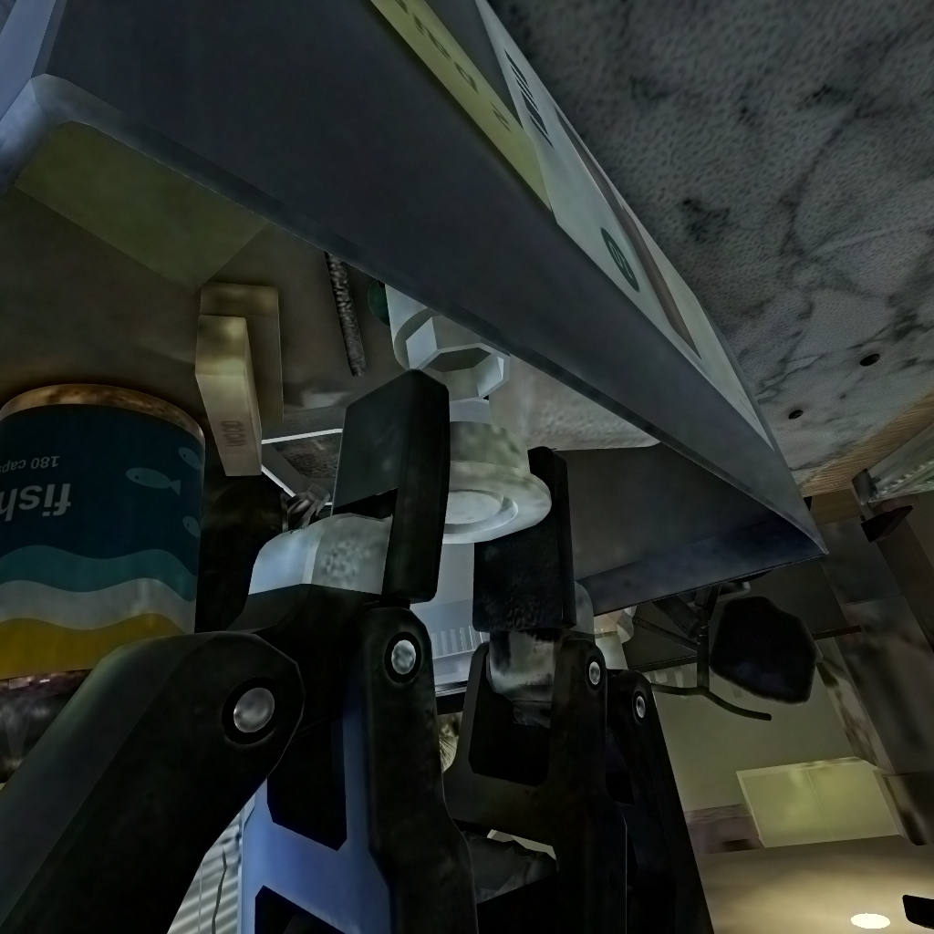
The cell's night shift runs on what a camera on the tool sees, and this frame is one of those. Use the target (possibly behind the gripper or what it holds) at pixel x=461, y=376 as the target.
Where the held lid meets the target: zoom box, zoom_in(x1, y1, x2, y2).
zoom_in(270, 260, 590, 580)
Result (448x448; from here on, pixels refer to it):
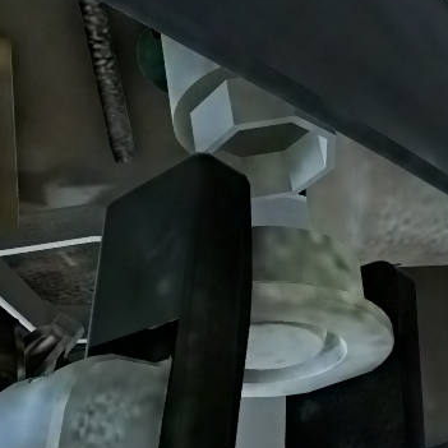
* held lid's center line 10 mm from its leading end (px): (265, 340)
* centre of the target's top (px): (268, 163)
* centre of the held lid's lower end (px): (262, 277)
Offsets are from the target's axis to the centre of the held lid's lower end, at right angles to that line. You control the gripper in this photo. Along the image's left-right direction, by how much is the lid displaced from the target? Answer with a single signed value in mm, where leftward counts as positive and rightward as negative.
+4.0 mm
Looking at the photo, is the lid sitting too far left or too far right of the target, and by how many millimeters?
Too far left, 4.0 mm
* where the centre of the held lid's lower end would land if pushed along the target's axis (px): (242, 164)
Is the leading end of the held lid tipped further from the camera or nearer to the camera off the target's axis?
further
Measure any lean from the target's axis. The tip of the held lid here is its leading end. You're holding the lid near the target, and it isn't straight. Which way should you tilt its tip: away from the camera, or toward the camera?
toward
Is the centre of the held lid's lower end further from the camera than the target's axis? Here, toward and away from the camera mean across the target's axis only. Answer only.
no
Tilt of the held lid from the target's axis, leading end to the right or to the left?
right
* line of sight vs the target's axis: 56°
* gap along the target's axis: 19.8 mm
